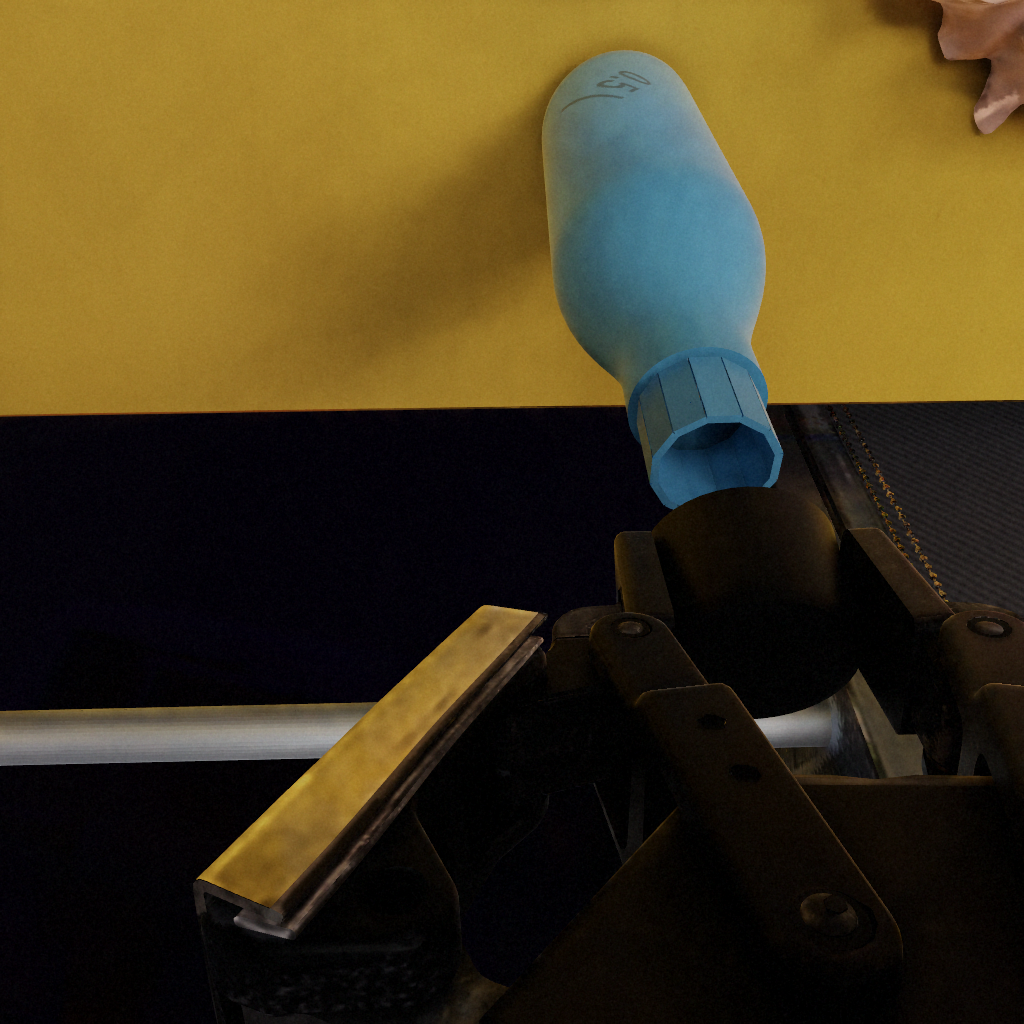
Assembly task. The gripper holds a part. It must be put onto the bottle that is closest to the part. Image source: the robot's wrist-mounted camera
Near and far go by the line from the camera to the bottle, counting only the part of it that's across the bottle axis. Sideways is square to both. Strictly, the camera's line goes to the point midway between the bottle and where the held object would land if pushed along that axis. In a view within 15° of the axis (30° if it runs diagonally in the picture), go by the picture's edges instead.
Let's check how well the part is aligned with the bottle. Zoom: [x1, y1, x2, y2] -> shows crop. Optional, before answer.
[430, 190, 980, 740]
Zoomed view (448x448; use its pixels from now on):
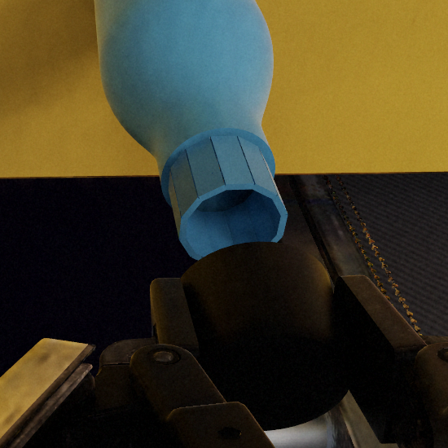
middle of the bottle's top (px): (232, 227)
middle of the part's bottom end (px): (250, 296)
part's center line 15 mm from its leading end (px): (259, 344)
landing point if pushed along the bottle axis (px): (221, 202)
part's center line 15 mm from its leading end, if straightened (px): (264, 342)
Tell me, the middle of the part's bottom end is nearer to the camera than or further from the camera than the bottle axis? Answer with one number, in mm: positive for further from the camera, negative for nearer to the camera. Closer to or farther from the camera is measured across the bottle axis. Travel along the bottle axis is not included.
-10
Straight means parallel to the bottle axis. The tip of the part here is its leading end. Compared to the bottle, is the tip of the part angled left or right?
Right.
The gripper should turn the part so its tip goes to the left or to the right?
So the tip goes to the left.
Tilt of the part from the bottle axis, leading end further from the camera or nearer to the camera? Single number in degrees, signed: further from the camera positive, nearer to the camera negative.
-1
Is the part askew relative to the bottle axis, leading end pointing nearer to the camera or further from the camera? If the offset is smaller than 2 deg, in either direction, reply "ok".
ok
